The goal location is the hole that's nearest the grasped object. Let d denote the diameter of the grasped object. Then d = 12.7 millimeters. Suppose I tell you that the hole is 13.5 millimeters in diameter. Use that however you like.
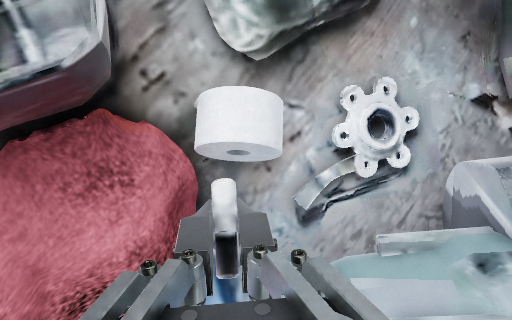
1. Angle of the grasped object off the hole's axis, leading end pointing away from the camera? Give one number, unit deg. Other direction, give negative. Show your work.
If it were straight, the grasped object would be seen about 82° from end-on
It's seen about 74° from end-on
Its tail end leans 82 - 74 = 8° closer to the camera, so its leading end points farther from the camera
Final answer: +8

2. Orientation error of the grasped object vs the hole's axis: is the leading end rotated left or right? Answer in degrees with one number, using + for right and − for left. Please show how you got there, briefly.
Leading end at (223, 180)
30 mm back along its center line: (226, 238)
If it were straight, that would be at (220, 239)
The difference has a component of 5.8 px right
At about 1.99 px/mm, that's 5.8 / 1.99 = 2.9 mm
Its tail end leans asin(2.9 / 30) = 6° that way, so its leading end points left
Final answer: -6

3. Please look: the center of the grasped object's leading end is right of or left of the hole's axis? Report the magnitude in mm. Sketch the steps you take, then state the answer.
Leading end at (223, 180), hole at (238, 152)
Gap along the axis ≈ 16.5 mm
Pushed straight in, it lands at (225, 150)
Its miss has a component of 13.2 px left
Scale that way ≈ 1.85 px/mm
Offset = 13.2 / 1.85 = 7.1 mm
Final answer: left, 7.1 mm
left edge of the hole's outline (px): (225, 152)
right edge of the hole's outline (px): (250, 153)
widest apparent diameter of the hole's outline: 25 px
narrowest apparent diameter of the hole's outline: 5 px
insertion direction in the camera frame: [0.04, -0.98, 0.21]
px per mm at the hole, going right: 1.8
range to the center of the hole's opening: 19.8 cm
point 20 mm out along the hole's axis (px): (236, 189)
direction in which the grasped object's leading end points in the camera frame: [-0.07, -0.94, 0.33]
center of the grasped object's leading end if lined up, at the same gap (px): (237, 182)
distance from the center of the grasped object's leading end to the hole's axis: 8.1 mm
